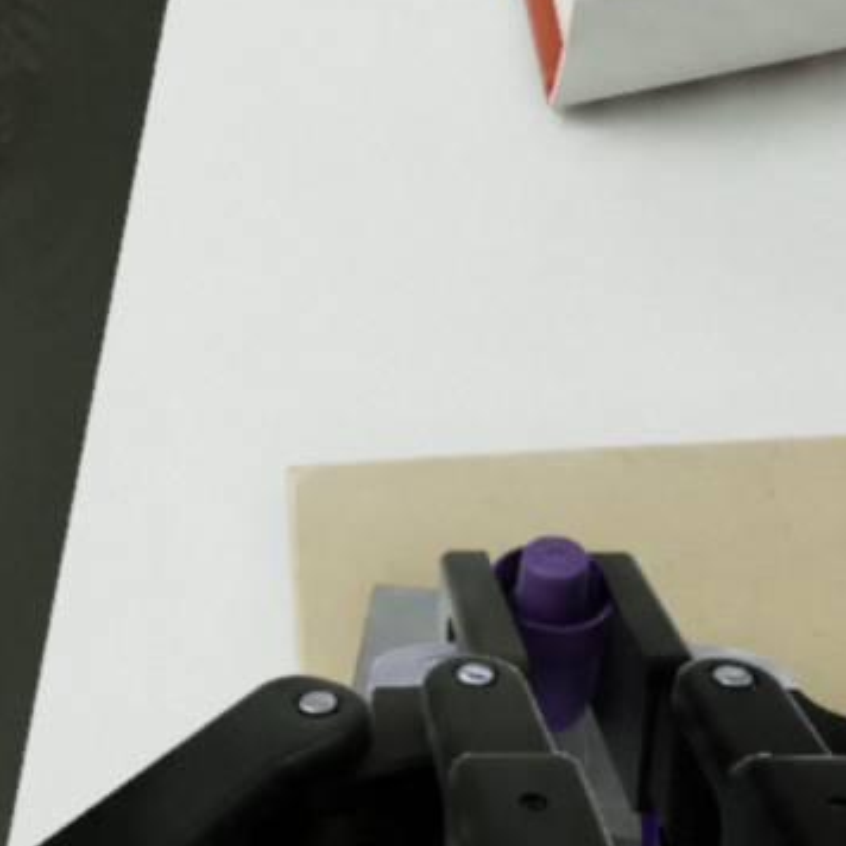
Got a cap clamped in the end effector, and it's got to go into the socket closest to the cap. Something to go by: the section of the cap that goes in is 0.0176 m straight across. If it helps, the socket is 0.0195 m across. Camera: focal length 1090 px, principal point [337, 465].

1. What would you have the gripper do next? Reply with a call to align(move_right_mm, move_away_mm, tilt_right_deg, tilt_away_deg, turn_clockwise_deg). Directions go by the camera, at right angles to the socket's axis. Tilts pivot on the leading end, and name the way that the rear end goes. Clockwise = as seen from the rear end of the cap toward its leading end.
align(-0.3, -0.3, 0, 5, 0)
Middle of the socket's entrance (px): [527, 745]
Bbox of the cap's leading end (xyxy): [484, 656, 588, 735]
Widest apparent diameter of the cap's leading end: 105 px
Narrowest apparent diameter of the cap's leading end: 77 px
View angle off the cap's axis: 42°
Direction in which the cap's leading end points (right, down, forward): [0.01, 0.80, 0.60]
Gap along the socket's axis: 11 mm
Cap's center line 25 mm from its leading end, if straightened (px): [553, 566]
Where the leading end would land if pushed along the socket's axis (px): [529, 744]
